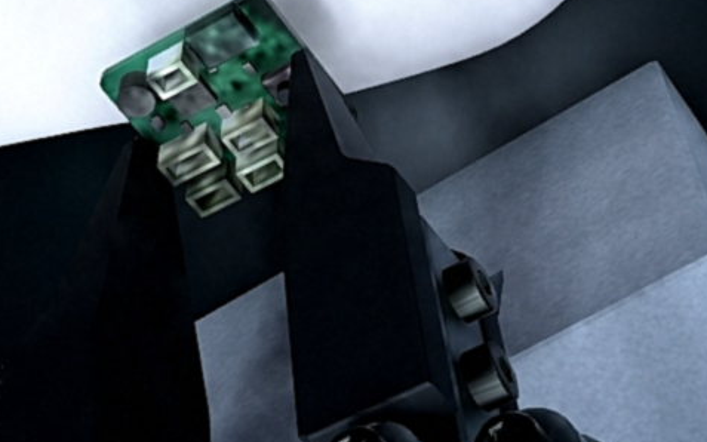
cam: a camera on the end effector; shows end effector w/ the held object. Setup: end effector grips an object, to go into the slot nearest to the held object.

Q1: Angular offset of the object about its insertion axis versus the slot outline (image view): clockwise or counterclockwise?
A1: clockwise
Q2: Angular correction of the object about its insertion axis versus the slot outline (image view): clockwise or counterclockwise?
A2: counterclockwise
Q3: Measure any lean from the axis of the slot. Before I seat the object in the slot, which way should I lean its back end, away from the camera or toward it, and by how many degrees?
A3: Away from the camera, by 12 degrees.
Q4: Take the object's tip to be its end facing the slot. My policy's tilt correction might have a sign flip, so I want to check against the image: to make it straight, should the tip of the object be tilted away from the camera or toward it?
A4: The tip should be tilted toward the camera.
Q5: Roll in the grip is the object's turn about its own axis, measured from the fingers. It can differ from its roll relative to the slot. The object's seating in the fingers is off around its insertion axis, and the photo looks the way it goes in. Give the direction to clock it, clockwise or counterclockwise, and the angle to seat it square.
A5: counterclockwise, 2°
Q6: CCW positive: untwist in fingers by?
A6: +2°
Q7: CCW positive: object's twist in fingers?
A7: -2°
